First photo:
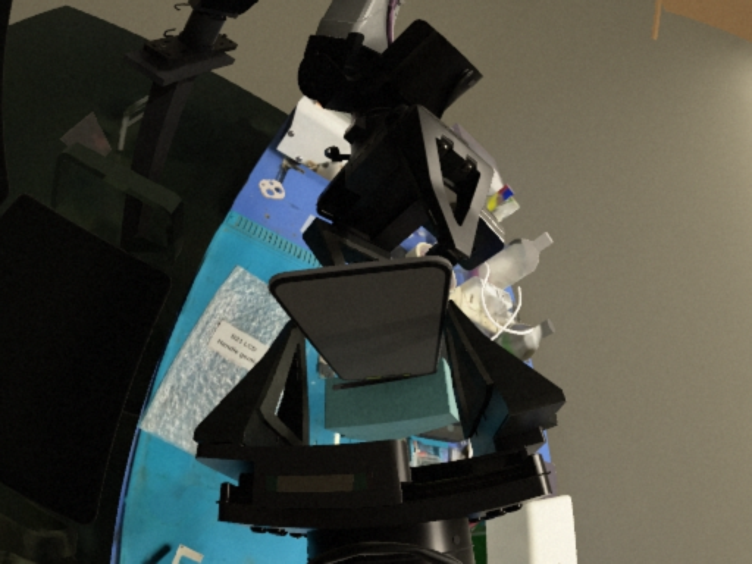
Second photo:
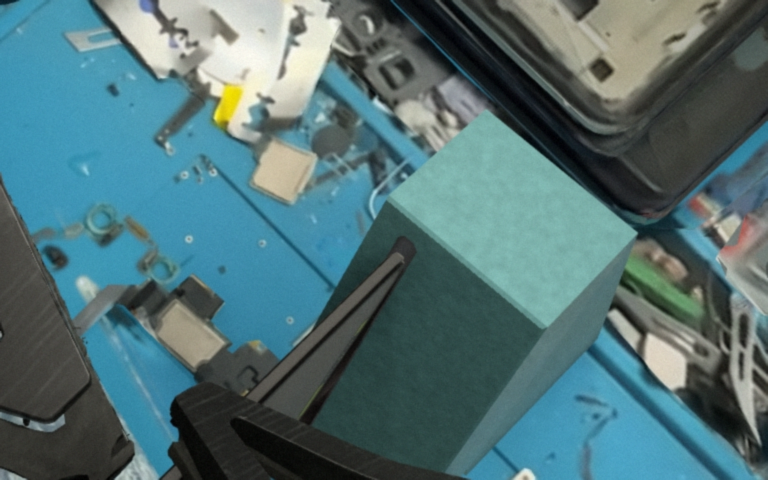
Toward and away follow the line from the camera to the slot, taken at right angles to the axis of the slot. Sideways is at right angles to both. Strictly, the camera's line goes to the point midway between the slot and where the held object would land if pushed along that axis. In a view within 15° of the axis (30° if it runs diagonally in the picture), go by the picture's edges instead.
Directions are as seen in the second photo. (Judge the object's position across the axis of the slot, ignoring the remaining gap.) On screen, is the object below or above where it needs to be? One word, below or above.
above
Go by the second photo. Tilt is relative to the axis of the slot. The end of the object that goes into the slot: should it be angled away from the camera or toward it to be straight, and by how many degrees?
Toward the camera, 15°
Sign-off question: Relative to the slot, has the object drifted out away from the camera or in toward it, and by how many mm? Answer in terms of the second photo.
In toward the camera, 8.1 mm
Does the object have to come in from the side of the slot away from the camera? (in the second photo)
No
